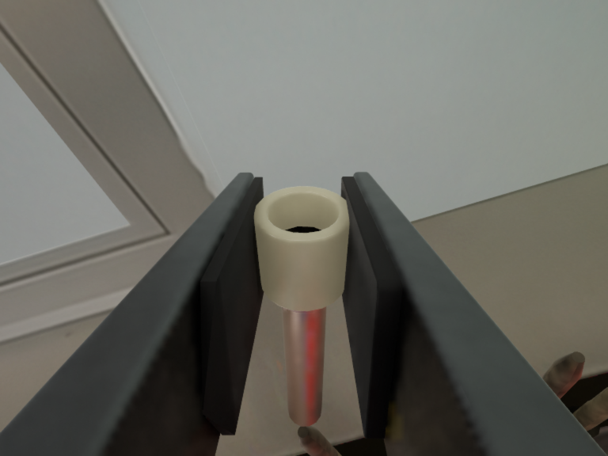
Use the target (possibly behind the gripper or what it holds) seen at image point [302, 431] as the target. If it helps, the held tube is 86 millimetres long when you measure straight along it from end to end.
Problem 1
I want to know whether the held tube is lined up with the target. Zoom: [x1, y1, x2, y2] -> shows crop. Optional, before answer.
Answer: [260, 350, 360, 450]
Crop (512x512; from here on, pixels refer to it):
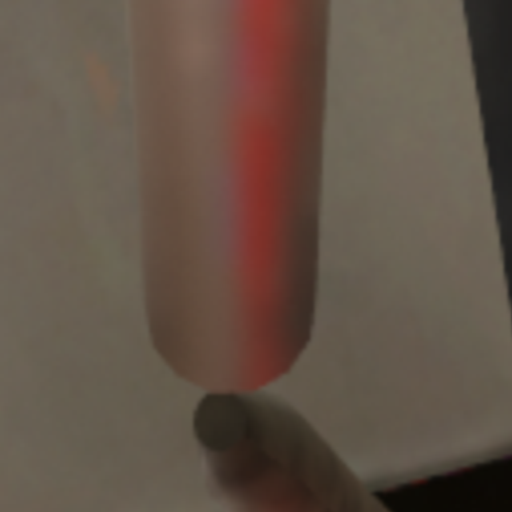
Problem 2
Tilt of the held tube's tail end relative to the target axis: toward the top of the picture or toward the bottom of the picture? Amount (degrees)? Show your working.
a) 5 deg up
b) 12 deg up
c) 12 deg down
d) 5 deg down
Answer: Leading end at (230, 304)
30 mm back along its center line: (228, 57)
If it were straight, that would be at (113, 164)
The difference has a component of 105.9 px toward the top of the picture
At about 17.09 px/mm, that's 105.9 / 17.09 = 6.2 mm
Its tail end leans asin(6.2 / 30) = 12° that way, so its leading end points toward the bottom of the picture
Final answer: b
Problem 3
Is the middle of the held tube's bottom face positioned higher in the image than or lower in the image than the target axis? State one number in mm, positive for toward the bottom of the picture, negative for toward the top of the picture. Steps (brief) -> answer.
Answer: Leading end at (230, 304), target at (220, 420)
Gap along the axis ≈ 7.8 mm
Pushed straight on, it lands at (254, 333)
Its miss has a component of 84.9 px toward the top of the picture
Scale that way ≈ 15.33 px/mm
Offset = 84.9 / 15.33 = 5.5 mm
Final answer: -5.5
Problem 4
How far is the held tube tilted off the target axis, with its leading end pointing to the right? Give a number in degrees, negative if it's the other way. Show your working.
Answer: Leading end at (230, 304)
30 mm back along its center line: (228, 57)
If it were straight, that would be at (113, 164)
The difference has a component of 106.6 px to the right
At about 16.2 px/mm, that's 106.6 / 16.2 = 6.6 mm
Its tail end leans asin(6.6 / 30) = 13° that way, so its leading end points to the left
Final answer: -13
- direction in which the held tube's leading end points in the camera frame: [0.01, 0.80, 0.60]
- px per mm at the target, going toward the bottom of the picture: 15.7
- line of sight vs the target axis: 18 deg
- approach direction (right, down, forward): [0.23, 0.65, 0.73]
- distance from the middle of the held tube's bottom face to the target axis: 6.1 mm
